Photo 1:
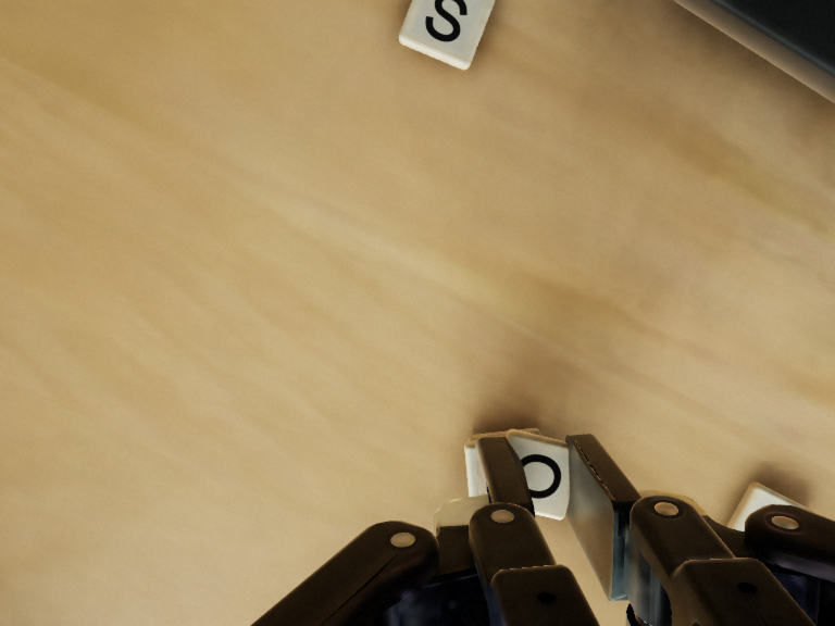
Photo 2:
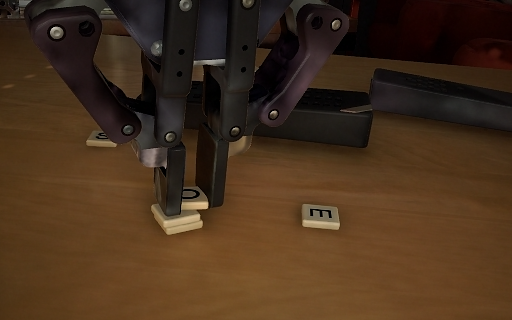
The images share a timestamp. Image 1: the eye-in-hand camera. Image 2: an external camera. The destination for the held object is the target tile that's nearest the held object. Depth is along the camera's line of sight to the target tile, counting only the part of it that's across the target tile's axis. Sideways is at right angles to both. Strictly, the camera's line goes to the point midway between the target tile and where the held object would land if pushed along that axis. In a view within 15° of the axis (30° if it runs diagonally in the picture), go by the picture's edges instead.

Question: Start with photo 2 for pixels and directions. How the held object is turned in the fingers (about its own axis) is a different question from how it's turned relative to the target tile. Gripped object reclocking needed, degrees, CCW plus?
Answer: +16°
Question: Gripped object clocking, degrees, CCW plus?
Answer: -16°
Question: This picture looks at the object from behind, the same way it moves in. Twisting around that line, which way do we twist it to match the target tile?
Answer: Counterclockwise.
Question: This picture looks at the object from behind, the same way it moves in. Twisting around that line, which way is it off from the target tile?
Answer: Clockwise.
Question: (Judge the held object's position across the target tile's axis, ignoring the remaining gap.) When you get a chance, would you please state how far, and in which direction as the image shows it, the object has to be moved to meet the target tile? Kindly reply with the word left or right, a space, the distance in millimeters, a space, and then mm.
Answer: left 6 mm
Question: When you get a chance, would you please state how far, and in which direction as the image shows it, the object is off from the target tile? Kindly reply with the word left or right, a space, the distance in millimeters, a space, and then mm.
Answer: right 6 mm
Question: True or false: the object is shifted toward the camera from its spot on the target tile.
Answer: False
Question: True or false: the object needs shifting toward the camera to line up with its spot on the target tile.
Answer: True
